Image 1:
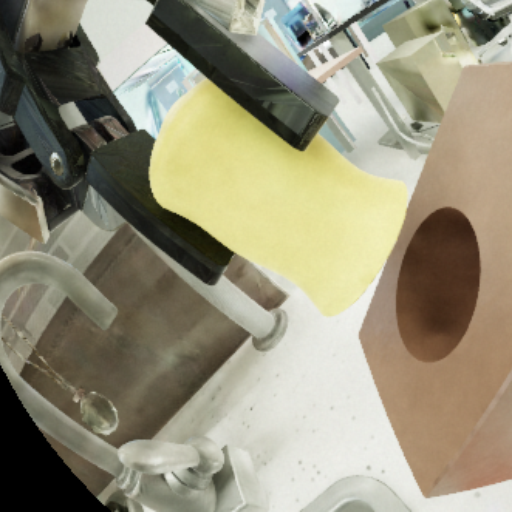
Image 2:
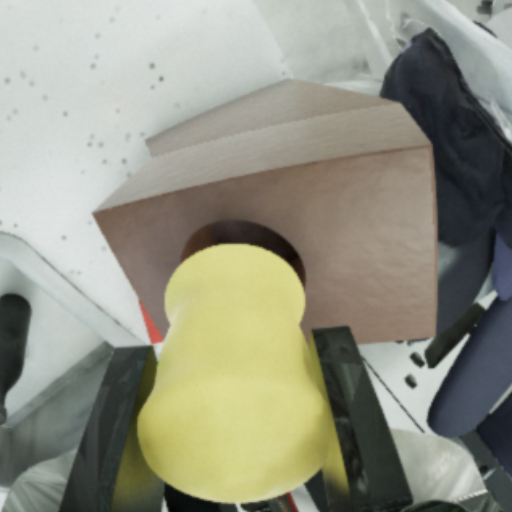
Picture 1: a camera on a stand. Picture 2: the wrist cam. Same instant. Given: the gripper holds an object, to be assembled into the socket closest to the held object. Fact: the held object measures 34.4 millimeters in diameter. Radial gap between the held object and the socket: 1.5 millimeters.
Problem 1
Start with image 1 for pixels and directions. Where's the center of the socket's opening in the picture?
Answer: (430, 283)
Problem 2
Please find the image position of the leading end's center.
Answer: (360, 247)
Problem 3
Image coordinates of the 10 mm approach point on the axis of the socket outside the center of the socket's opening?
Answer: (391, 276)
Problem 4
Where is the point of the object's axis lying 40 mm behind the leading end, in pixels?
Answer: (205, 138)
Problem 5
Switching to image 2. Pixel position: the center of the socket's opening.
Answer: (241, 275)
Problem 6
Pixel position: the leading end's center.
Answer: (234, 306)
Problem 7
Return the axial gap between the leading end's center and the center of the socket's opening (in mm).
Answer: 18 mm
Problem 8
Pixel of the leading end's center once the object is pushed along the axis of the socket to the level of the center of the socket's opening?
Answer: (249, 264)
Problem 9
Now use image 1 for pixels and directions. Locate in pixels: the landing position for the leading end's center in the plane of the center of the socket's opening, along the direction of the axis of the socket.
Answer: (430, 263)
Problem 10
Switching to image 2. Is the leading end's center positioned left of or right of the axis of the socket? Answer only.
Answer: right
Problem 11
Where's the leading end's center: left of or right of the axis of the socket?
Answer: right
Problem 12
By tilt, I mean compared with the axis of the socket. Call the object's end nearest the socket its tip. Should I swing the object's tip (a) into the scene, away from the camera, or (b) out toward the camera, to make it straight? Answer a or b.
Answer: b
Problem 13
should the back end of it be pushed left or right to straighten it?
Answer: left
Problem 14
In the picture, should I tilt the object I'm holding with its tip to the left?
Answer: No
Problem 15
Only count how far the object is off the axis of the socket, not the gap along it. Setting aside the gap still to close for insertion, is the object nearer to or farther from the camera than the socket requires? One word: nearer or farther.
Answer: nearer
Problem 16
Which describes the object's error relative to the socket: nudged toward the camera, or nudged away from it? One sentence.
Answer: It's nudged toward the camera.
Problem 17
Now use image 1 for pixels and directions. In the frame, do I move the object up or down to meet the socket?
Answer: down
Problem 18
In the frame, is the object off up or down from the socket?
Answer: up
